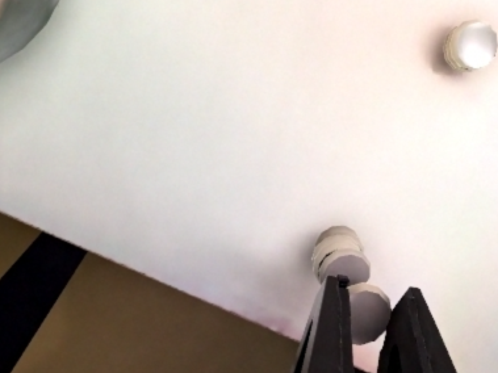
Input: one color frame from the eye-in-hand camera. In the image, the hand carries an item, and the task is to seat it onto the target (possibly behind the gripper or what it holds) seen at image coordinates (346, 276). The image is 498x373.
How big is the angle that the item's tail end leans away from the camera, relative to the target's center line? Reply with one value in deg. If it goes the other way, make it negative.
-13

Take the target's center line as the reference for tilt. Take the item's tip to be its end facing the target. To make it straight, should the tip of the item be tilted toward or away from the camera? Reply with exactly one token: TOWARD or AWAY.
TOWARD
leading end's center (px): x=360, y=310
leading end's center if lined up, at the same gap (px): x=359, y=311
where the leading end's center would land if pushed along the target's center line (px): x=347, y=275
